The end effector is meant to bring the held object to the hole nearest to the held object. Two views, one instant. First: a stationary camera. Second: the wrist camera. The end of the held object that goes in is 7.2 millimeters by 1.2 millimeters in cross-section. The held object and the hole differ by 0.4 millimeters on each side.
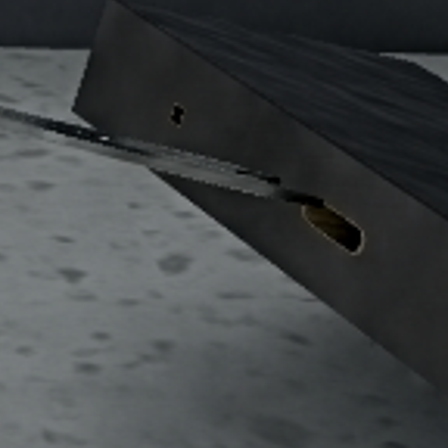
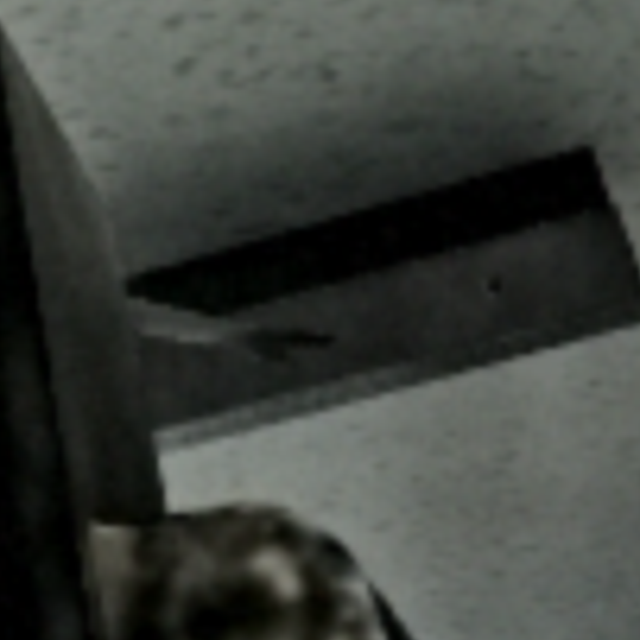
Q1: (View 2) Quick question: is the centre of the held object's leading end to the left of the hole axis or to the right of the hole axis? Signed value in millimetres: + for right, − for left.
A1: 2.7
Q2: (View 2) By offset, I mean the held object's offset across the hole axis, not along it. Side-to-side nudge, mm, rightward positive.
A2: -2.7 mm
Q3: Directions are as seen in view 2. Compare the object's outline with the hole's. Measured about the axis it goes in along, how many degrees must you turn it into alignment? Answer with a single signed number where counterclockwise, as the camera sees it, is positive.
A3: -6 degrees
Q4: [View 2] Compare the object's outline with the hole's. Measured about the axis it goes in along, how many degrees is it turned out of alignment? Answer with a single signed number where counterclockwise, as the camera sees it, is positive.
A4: +6 degrees
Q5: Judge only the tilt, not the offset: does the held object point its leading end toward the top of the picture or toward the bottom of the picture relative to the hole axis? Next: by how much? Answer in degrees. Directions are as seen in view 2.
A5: 3° up
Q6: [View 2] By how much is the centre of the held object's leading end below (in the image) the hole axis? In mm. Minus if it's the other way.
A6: 0.7
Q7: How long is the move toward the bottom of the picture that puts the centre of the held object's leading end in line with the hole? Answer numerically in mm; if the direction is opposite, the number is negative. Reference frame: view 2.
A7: -0.7
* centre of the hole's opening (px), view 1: (332, 224)
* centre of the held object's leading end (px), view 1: (298, 192)
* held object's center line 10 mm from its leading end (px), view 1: (193, 166)
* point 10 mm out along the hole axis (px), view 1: (224, 205)
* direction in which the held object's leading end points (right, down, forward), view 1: [0.80, 0.27, 0.54]
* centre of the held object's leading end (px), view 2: (307, 349)
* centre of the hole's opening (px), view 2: (286, 345)
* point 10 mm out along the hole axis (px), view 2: (275, 338)
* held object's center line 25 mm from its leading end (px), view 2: (279, 344)
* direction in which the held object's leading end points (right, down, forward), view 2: [0.30, 0.21, 0.93]
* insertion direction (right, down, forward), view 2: [0.30, 0.27, 0.92]
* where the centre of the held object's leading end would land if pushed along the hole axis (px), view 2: (309, 351)
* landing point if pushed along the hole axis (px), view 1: (322, 196)
